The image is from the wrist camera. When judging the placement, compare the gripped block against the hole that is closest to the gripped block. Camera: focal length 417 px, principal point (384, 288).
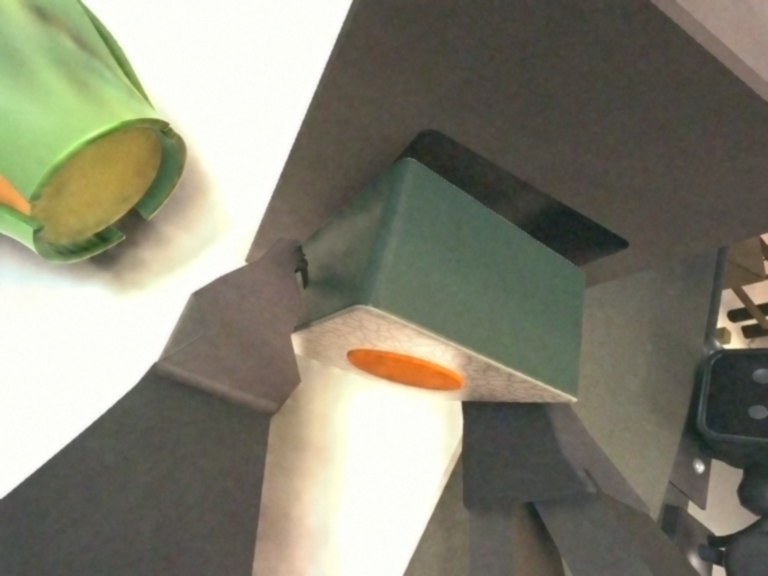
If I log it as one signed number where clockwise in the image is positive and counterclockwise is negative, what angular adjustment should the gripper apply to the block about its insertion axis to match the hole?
-6.5°
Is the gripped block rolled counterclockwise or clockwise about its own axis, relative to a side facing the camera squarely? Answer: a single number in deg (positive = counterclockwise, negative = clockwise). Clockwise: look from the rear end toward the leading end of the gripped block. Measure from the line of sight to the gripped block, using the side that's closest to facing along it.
-32.1
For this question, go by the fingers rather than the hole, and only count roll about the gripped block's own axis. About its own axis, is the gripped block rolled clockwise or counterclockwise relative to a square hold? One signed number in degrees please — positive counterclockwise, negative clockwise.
2.6
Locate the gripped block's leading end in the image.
(432, 251)
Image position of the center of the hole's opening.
(462, 240)
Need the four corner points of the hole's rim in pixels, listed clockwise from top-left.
(426, 123), (636, 245), (481, 302), (331, 236)
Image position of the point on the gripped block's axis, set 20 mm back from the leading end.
(407, 360)
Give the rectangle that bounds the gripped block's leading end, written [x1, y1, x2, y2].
[302, 145, 591, 308]
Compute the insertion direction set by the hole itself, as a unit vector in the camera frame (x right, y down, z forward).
[0.24, -0.89, 0.38]
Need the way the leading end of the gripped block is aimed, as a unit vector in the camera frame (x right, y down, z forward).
[0.24, -0.89, 0.38]
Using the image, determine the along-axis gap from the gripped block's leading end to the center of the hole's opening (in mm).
4 mm
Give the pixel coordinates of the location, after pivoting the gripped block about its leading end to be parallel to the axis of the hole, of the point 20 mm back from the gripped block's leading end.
(407, 360)
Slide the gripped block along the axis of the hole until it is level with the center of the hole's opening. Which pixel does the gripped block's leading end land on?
(436, 234)
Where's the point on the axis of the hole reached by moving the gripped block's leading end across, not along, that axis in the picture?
(458, 258)
